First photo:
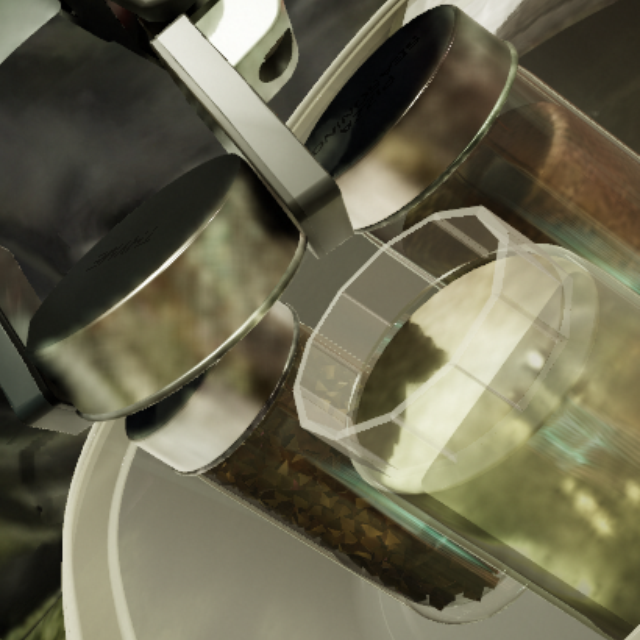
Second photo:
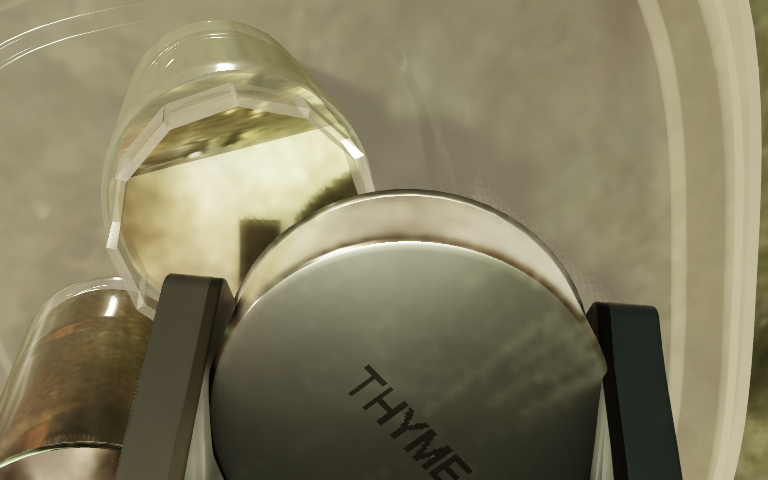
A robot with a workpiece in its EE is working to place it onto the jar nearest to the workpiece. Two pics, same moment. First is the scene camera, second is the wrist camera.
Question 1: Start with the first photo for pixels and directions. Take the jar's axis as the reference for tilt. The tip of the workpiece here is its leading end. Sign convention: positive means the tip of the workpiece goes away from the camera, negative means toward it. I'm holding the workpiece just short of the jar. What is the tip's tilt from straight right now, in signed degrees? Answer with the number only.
3
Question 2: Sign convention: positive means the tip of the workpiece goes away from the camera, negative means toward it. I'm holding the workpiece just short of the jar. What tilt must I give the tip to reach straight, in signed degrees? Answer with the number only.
-3
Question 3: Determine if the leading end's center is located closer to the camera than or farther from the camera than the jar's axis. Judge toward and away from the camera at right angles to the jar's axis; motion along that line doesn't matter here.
Farther
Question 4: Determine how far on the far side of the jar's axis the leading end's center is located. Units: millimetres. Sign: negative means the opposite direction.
12.3
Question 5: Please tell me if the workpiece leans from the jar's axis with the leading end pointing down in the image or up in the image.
Down
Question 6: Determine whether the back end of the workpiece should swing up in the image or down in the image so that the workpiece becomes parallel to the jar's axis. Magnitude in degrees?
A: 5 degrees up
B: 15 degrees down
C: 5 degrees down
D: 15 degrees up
B
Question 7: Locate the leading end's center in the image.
[183, 317]
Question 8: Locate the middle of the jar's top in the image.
[386, 321]
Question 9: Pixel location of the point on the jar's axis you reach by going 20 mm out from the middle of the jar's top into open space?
[271, 243]
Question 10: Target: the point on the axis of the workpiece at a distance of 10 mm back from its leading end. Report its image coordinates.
[141, 270]
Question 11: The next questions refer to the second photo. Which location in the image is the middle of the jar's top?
[250, 232]
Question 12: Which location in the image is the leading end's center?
[406, 360]
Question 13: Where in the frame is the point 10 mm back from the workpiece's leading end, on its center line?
[407, 405]
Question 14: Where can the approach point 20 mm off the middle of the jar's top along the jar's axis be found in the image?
[264, 293]
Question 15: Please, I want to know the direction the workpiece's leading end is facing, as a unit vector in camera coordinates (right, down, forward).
[0.02, -0.35, 0.94]
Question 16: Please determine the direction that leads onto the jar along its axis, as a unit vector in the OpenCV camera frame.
[-0.24, -0.36, 0.90]
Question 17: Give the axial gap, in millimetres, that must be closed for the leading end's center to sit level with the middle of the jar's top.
20.7 mm
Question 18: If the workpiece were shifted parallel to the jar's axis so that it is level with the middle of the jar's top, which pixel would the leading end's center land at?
[369, 290]
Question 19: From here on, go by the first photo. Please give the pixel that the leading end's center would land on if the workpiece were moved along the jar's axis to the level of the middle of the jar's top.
[289, 385]
